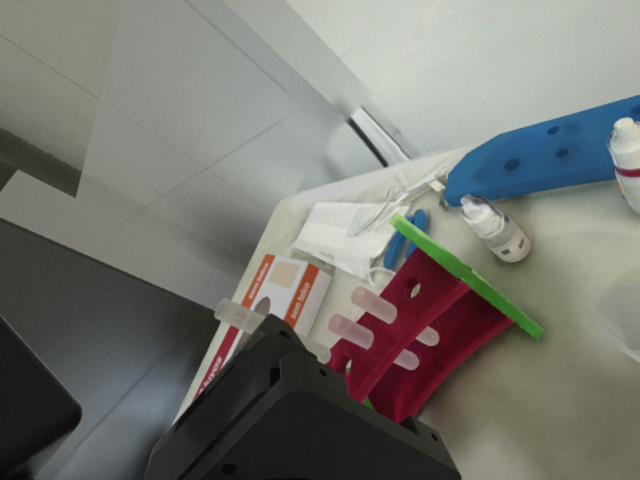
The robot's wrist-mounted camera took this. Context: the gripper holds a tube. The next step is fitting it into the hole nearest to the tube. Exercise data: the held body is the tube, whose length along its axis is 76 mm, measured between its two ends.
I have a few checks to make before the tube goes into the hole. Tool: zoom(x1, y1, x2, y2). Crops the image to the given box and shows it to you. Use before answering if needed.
zoom(280, 300, 380, 400)
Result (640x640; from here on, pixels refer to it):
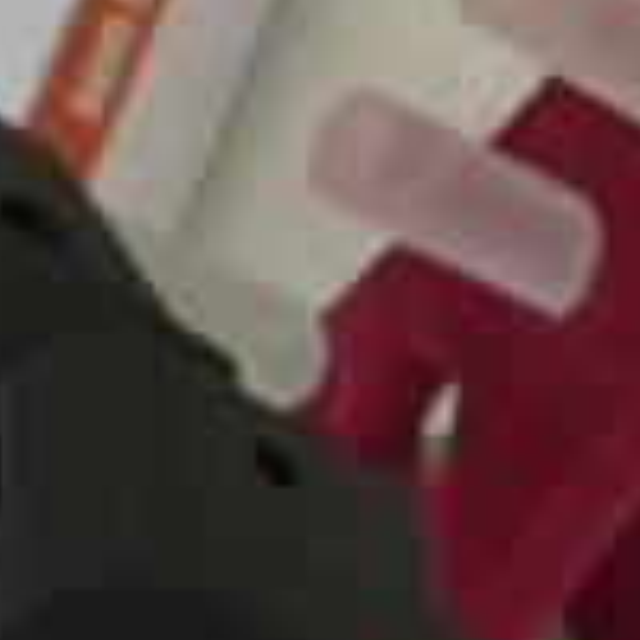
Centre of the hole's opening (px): (403,411)
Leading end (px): (310,369)
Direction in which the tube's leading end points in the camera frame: [0.72, 0.49, 0.48]
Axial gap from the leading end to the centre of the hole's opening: 0.0100 m
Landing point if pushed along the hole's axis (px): (383,401)
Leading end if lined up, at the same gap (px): (329,379)
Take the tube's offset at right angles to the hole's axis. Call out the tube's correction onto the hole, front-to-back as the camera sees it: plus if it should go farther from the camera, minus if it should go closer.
-3.1 mm
